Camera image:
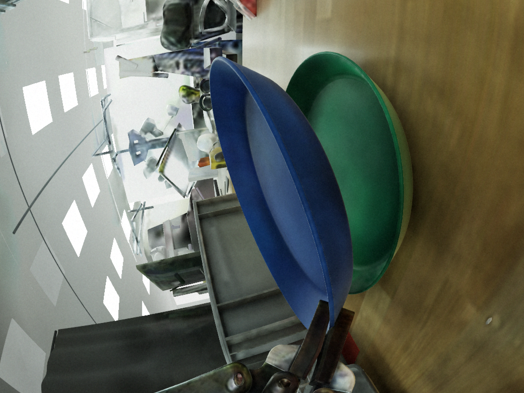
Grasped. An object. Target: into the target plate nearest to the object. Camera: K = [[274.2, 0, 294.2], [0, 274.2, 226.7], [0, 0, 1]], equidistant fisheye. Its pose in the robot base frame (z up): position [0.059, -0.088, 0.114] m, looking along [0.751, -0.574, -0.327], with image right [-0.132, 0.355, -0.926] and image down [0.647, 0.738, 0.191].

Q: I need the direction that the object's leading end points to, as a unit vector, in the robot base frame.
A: [-0.18, -0.11, -0.98]
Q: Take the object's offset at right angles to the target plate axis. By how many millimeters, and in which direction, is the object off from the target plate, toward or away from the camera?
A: 20 mm toward the camera
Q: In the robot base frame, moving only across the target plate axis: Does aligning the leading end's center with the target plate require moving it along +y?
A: No
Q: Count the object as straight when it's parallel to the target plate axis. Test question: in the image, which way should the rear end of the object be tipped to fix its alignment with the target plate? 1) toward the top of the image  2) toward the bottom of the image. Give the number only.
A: 1
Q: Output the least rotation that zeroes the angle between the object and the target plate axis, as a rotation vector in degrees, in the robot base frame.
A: [6, -10, 0]
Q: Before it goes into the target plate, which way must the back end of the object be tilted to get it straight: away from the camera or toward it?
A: The back end must be tilted 3° toward the camera.
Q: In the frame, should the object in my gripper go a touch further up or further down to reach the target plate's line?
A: up
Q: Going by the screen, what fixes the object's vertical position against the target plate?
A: Bring it higher
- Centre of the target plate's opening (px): [317, 175]
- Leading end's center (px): [288, 192]
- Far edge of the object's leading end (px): [264, 193]
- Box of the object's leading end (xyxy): [247, 76, 356, 297]
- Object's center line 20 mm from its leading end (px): [260, 203]
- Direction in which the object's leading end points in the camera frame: [0.89, -0.38, 0.25]
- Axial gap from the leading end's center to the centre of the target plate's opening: 32 mm
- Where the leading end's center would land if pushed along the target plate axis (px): [331, 186]
